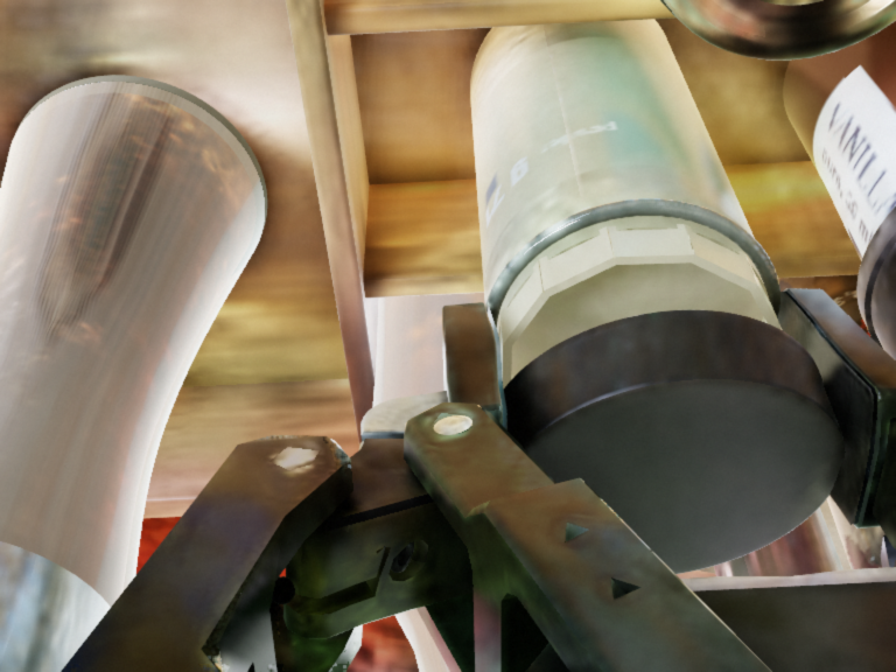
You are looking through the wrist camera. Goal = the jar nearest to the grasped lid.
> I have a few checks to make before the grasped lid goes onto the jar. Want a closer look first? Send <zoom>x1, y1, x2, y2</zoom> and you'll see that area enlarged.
<zoom>436, 190, 896, 650</zoom>
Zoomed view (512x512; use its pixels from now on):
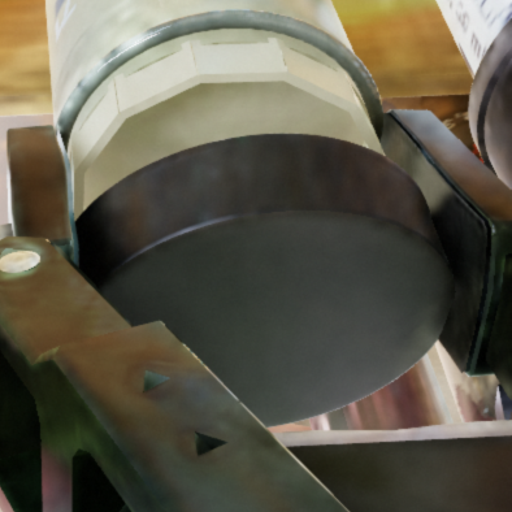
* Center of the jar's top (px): (226, 198)
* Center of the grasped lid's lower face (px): (239, 261)
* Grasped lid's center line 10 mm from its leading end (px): (254, 323)
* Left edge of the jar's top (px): (74, 233)
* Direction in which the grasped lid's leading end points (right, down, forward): [-0.06, -0.74, 0.67]
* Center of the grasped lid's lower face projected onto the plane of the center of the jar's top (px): (228, 212)
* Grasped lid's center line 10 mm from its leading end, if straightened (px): (252, 316)
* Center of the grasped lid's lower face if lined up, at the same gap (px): (238, 247)
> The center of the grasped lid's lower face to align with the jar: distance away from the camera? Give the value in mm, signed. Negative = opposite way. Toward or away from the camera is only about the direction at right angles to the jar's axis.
-2.6
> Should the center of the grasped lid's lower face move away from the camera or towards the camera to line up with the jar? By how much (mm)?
2.6 mm towards
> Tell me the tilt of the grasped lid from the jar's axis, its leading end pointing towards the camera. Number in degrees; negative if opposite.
+8
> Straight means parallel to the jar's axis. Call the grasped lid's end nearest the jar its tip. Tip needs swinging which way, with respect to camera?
Away from the camera.
